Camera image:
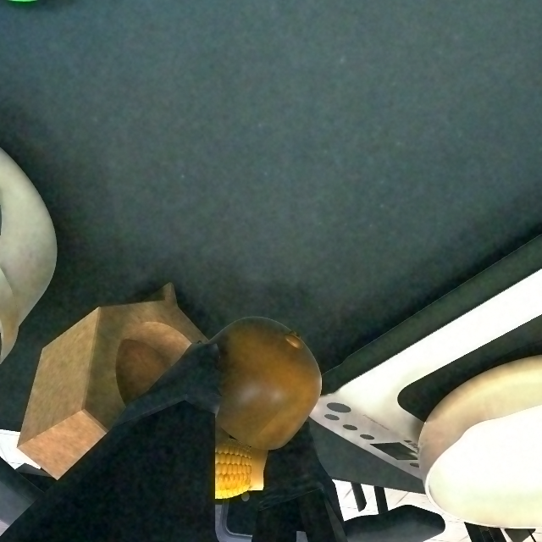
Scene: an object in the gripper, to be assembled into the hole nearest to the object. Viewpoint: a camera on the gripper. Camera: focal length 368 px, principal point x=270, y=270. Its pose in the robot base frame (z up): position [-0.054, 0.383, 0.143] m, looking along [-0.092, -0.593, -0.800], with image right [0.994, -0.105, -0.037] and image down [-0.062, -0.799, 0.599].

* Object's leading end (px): x=242, y=394
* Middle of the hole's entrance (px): x=169, y=376
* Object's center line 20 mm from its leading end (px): x=277, y=358
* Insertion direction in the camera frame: [-0.78, 0.48, 0.40]
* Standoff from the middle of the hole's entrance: 32.0 mm
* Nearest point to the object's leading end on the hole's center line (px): x=225, y=345
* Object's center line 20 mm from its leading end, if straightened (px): x=286, y=374
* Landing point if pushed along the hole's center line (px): x=182, y=422
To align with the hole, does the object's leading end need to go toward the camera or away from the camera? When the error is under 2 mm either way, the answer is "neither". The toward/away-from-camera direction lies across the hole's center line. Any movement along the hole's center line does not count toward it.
Away
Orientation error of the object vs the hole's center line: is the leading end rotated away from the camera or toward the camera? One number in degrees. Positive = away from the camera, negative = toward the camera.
-3
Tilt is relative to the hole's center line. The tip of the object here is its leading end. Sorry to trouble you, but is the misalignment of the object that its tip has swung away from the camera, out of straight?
No
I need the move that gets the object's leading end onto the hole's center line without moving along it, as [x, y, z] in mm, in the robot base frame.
[-6.3, 9.9, -15.1]
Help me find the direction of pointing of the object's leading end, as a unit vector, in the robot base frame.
[-0.71, -0.67, 0.23]
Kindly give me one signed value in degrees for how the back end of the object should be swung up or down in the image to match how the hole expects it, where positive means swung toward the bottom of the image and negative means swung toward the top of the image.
+17°
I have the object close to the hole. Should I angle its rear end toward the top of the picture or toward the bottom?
Bottom
